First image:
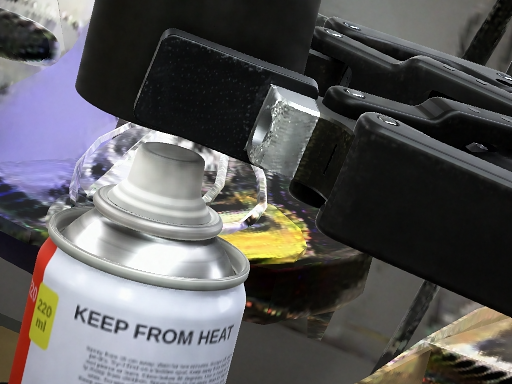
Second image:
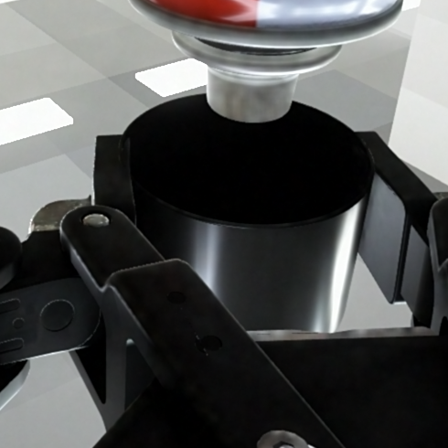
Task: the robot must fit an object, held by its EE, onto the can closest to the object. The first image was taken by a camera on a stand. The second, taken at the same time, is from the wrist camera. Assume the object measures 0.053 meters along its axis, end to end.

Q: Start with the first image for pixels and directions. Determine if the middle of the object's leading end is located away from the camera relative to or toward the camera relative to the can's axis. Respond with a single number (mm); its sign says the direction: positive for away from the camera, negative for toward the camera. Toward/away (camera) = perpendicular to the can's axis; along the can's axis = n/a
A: 0.1
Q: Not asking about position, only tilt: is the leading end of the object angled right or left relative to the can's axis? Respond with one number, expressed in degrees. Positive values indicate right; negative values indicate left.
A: 0
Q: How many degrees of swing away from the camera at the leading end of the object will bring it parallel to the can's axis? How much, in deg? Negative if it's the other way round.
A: -1
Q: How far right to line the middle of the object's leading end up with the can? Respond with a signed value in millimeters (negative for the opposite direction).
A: 0.0
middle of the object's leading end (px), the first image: (182, 109)
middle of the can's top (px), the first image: (172, 151)
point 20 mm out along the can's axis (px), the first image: (191, 72)
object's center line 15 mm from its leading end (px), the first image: (196, 49)
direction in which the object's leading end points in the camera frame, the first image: [-0.23, 0.94, 0.27]
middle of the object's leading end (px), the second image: (243, 149)
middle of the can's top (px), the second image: (248, 104)
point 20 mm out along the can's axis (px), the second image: (239, 185)
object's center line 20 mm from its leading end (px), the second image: (236, 224)
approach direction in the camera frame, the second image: [0.00, -0.87, -0.49]
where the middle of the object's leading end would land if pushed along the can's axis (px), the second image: (248, 104)
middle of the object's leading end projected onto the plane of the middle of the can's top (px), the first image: (172, 151)
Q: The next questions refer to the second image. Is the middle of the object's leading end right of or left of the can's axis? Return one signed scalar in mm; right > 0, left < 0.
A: -0.1
